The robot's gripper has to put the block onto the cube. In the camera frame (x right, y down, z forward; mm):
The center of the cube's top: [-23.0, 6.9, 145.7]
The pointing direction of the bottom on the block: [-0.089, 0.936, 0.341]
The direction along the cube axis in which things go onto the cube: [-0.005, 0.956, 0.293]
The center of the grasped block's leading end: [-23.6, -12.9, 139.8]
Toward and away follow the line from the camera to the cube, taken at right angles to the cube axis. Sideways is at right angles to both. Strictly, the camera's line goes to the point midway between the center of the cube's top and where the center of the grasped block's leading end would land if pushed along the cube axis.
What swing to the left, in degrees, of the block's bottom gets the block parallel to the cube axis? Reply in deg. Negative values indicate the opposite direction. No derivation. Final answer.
-4

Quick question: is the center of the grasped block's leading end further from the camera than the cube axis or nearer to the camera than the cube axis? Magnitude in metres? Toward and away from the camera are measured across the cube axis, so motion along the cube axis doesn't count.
0.000 m

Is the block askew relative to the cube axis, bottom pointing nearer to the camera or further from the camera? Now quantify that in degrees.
4 deg further

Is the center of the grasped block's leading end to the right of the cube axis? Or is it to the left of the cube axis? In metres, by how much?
0.001 m left
